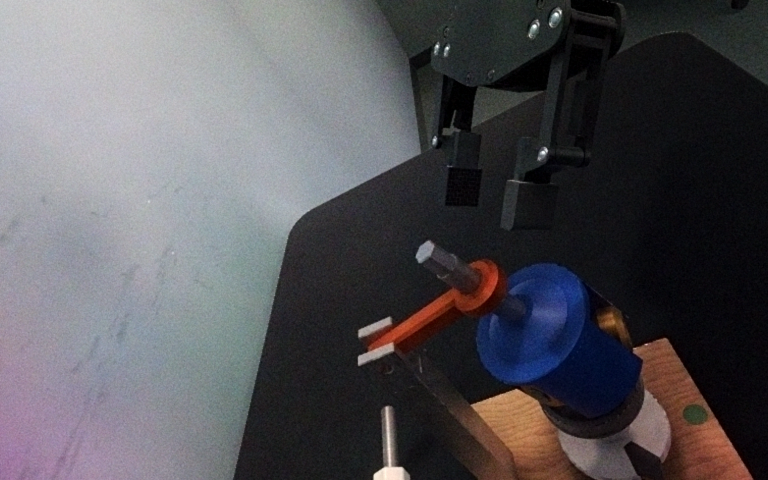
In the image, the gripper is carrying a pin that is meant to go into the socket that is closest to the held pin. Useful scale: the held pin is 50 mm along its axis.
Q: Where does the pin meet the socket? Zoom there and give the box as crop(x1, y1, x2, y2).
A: crop(270, 300, 440, 470)
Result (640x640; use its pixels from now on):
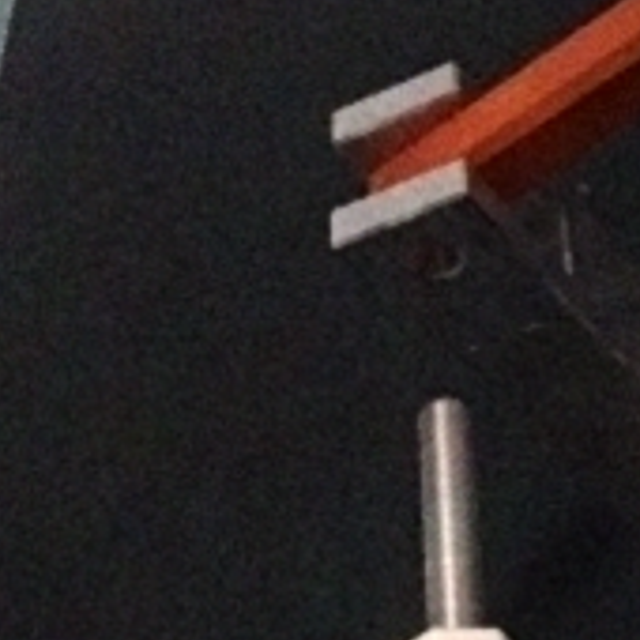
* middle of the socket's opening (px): (436, 260)
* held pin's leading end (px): (444, 408)
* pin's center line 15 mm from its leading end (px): (451, 532)
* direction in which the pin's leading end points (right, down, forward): [-0.04, -0.64, 0.76]
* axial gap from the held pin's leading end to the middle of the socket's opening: 25.6 mm
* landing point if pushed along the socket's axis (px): (437, 224)
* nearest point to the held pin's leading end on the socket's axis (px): (444, 443)
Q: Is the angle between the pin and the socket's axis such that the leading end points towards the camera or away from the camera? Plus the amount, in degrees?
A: 1° towards
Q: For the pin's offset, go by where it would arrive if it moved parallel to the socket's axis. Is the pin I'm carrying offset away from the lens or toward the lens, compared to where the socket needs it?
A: It's offset toward the lens.
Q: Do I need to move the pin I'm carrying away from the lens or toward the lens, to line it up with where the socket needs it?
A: I need to move it away from the lens.
